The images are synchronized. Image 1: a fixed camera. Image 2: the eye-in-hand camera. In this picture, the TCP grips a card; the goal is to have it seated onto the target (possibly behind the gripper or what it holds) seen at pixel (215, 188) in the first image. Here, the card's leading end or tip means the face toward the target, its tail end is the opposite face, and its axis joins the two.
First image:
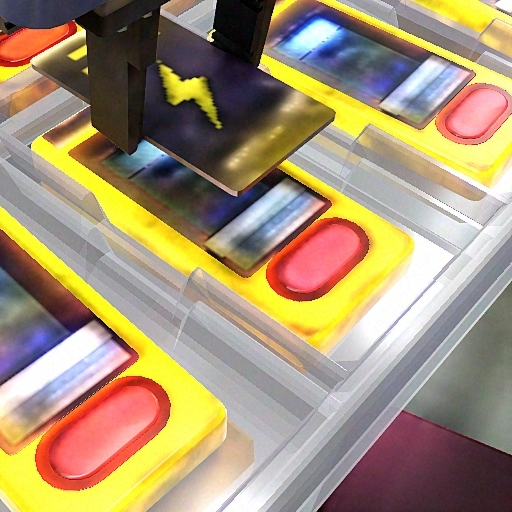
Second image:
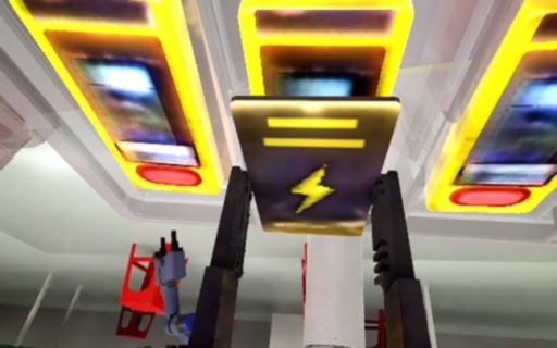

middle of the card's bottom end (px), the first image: [180, 91]
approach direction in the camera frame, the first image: [-0.04, 0.65, 0.76]
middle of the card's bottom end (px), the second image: [312, 182]
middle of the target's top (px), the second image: [316, 138]
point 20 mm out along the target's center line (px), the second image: [315, 172]
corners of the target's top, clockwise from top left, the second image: [234, 6], [418, 5], [359, 207], [267, 202]
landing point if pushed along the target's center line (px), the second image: [315, 117]
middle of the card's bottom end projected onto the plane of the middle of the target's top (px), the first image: [183, 170]

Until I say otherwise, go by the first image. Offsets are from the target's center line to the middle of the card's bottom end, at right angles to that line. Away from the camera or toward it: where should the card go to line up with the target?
Toward it

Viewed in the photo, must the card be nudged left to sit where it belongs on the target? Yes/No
No

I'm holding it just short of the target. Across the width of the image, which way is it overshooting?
To the left.

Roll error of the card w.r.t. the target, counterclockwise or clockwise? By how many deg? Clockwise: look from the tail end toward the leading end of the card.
counterclockwise, 1°

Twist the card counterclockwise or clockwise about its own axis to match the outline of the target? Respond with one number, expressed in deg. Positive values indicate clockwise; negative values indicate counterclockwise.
1

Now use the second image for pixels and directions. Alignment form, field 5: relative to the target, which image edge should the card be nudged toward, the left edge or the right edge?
Right edge

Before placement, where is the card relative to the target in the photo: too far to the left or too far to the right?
It's too far to the left.
